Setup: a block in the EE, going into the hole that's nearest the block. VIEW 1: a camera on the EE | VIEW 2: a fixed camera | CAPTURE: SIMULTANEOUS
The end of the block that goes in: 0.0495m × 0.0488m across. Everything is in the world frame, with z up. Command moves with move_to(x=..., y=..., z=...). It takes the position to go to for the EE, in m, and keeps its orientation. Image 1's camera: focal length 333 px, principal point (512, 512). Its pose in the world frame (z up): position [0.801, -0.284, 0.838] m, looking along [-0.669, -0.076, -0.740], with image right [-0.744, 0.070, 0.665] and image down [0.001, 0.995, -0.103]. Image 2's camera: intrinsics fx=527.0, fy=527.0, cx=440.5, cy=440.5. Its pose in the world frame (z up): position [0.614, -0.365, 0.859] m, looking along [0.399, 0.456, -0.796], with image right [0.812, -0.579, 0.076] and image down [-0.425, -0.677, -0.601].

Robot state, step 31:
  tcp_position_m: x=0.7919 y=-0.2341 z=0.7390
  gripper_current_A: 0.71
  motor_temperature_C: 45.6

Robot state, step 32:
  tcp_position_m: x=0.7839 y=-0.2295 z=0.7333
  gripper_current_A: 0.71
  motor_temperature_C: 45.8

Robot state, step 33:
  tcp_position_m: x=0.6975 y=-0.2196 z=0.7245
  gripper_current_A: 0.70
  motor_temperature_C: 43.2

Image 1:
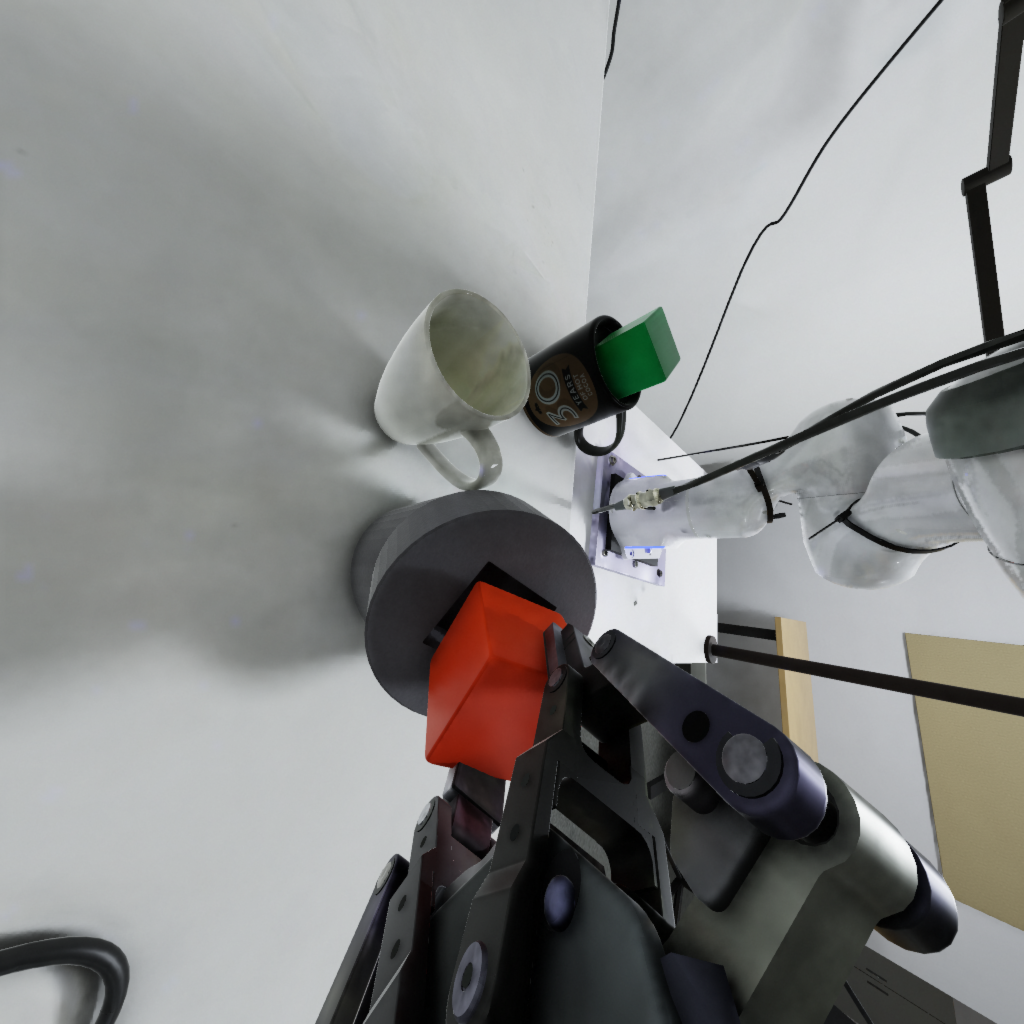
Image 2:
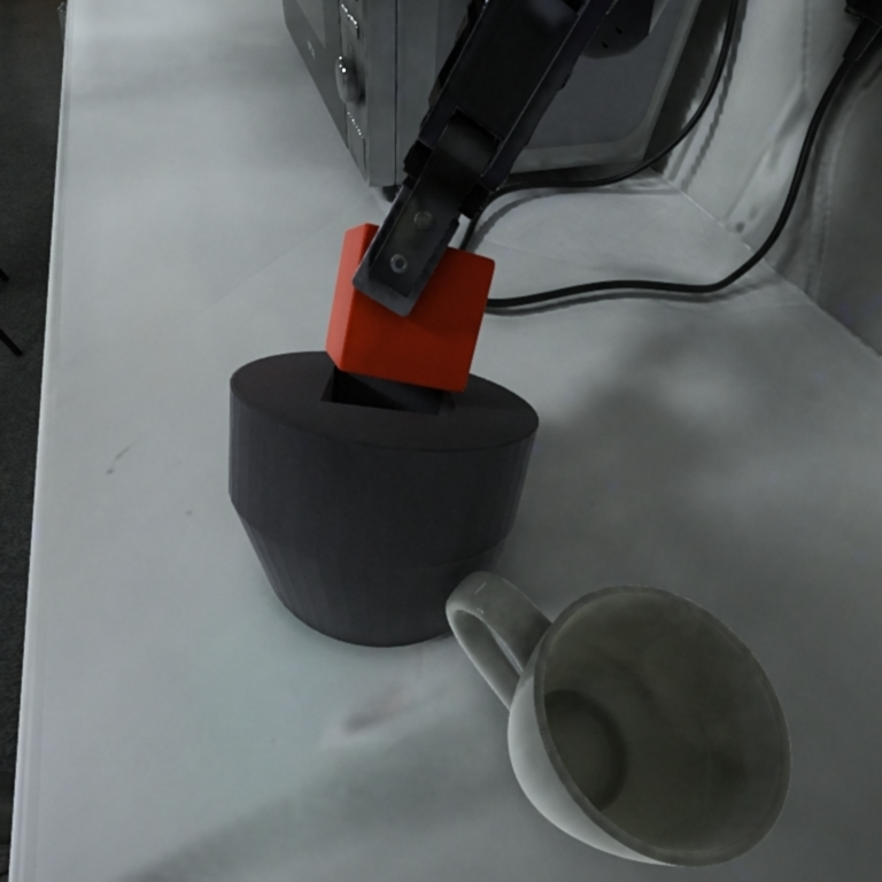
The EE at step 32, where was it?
x=0.7839 y=-0.2295 z=0.7333

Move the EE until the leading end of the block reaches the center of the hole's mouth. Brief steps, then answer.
Now at x=0.6975 y=-0.2196 z=0.7245
Move by x=-0.0026 y=-0.0048 z=-0.0055
x: 0.6975 - 0.0026 = 0.6949
y: -0.2196 - 0.0048 = -0.2244
z: 0.7245 - 0.0055 = 0.7190
Final answer: move_to(x=0.6949, y=-0.2244, z=0.7190)
